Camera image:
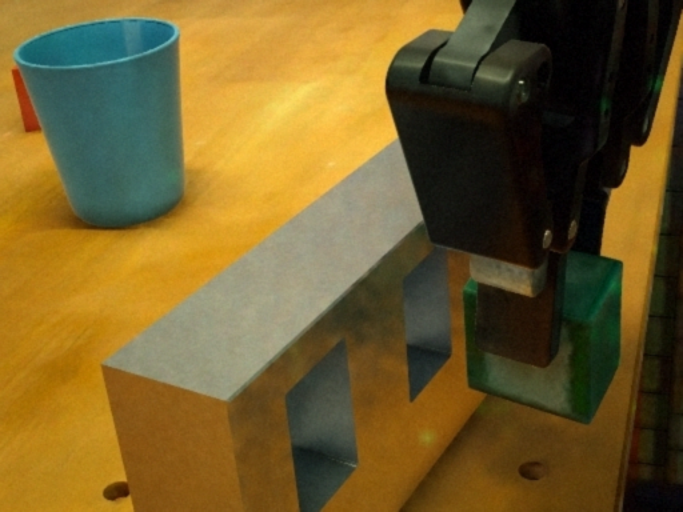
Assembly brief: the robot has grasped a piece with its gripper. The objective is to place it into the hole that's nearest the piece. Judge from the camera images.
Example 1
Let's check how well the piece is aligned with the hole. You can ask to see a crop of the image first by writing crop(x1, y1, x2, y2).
crop(303, 80, 683, 460)
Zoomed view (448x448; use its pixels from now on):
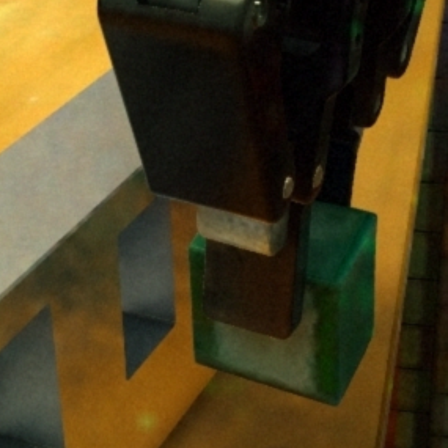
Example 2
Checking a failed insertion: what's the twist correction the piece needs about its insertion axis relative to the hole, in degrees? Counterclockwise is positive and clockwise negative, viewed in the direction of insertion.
-12°
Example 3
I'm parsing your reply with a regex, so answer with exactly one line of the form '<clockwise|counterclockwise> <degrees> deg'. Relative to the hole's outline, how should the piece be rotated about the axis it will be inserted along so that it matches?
clockwise 12 deg
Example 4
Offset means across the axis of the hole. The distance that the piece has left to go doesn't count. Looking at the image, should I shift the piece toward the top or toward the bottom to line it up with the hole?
Shift it toward the bottom of the image.
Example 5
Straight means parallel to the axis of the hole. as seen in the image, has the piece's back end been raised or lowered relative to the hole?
it's been lowered.
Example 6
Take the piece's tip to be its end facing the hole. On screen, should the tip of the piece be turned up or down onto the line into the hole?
down
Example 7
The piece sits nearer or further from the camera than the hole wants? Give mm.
Further, 9 mm.
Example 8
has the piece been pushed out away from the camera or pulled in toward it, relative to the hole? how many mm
pushed out away from the camera, 9 mm
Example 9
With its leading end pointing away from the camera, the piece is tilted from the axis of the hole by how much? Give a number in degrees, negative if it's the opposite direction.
-3
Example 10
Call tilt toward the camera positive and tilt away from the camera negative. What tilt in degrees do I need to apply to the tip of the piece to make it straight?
-3°
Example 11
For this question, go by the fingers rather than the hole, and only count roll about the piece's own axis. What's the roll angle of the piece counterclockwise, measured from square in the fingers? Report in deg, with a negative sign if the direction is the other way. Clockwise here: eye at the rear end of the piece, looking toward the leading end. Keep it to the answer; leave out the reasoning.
12
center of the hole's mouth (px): (148, 283)
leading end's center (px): (210, 271)
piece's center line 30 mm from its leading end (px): (324, 303)
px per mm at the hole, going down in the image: 4.0
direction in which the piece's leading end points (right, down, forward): [-0.86, -0.23, 0.45]
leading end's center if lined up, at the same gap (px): (191, 292)
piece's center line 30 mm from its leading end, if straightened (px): (324, 296)
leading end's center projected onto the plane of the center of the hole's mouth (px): (167, 262)
